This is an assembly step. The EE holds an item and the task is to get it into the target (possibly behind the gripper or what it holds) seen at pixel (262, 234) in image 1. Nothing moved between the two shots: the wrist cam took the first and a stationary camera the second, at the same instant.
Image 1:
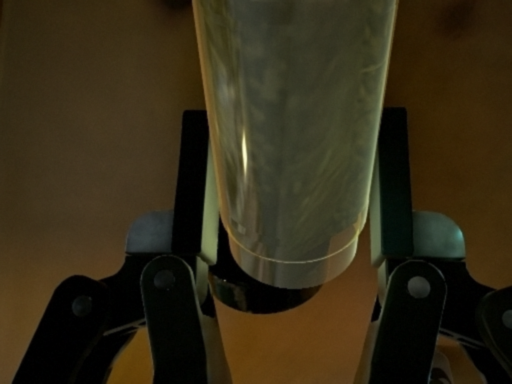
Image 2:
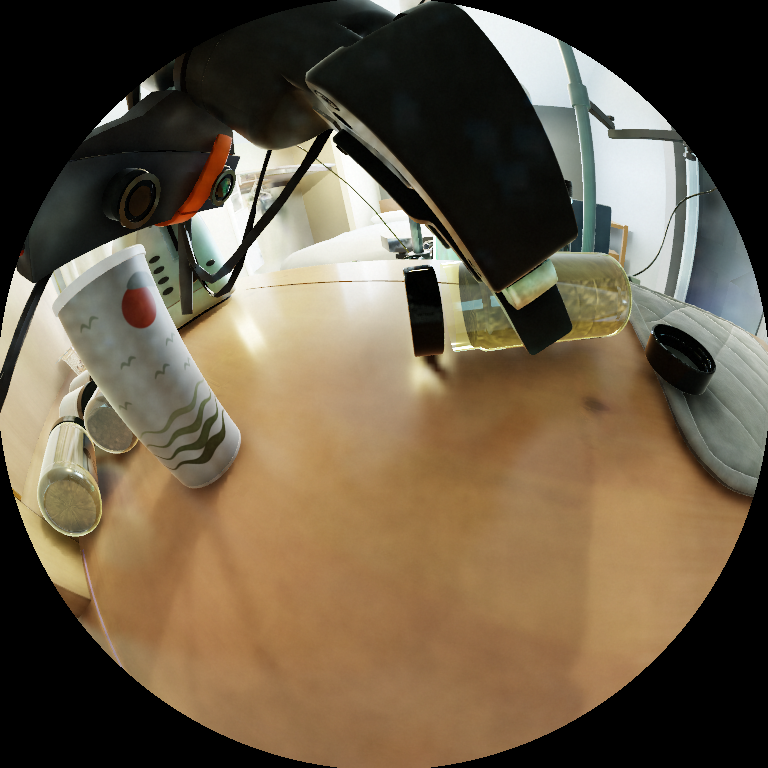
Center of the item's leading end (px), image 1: (292, 236)
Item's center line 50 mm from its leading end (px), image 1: (293, 99)
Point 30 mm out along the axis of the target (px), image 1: (255, 160)
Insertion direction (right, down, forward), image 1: [0.08, 0.77, 0.63]
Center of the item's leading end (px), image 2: (447, 307)
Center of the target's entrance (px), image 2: (436, 309)
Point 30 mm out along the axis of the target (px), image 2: (495, 303)
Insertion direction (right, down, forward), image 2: [-0.99, 0.11, 0.12]
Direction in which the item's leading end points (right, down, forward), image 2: [-0.97, 0.13, 0.18]
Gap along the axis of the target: 0.004 m
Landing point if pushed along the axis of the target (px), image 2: (439, 308)
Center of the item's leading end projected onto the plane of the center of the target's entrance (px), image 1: (293, 245)

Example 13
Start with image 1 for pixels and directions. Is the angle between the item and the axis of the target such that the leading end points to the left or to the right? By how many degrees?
Left, 1.7 degrees

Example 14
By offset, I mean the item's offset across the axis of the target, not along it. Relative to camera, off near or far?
Near

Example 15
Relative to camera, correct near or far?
Far

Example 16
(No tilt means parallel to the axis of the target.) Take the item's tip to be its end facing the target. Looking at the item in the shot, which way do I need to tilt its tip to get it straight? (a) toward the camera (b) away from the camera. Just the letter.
a

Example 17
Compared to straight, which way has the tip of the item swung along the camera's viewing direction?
Away from the camera

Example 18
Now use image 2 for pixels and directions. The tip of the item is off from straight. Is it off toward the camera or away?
away

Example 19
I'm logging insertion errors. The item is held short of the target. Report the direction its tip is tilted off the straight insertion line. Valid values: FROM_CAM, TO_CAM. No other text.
FROM_CAM

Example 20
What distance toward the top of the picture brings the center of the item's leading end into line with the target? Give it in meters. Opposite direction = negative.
0.000

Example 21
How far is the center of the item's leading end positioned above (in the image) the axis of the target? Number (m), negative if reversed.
0.000
